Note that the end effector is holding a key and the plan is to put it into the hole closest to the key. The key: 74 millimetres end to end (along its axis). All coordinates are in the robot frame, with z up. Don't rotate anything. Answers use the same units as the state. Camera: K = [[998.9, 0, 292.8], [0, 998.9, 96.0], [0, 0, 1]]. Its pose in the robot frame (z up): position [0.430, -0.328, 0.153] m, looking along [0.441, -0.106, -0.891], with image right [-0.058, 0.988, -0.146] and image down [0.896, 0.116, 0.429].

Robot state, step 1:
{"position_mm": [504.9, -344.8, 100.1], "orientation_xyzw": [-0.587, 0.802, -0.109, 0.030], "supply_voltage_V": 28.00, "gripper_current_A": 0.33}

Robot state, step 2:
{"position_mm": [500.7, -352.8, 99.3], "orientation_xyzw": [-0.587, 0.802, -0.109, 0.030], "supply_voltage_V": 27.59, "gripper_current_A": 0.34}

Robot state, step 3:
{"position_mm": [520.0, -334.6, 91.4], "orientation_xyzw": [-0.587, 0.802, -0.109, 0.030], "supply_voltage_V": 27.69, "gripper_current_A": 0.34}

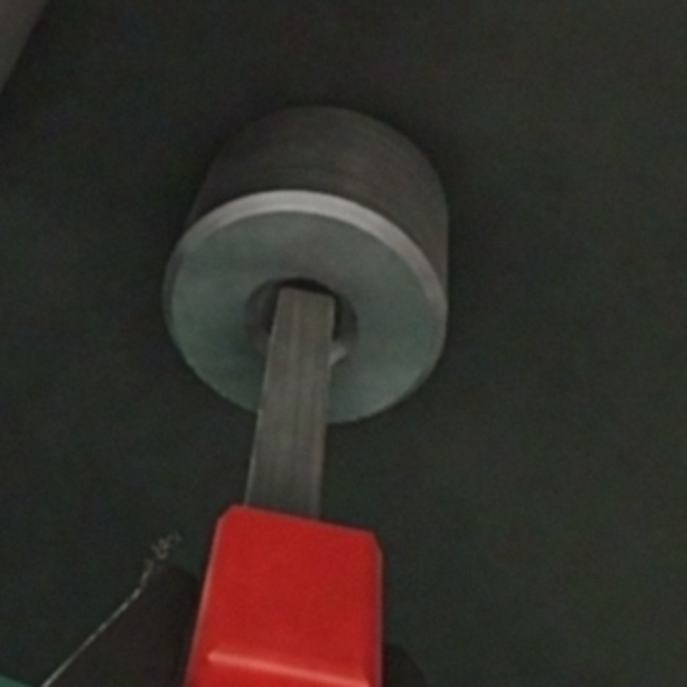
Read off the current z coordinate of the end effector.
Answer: 91.4
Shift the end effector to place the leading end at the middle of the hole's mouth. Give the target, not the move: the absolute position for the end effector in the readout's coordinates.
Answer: [524.2, -335.3, 89.0]
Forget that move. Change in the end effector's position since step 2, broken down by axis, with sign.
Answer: [19.3, 18.2, -7.9]
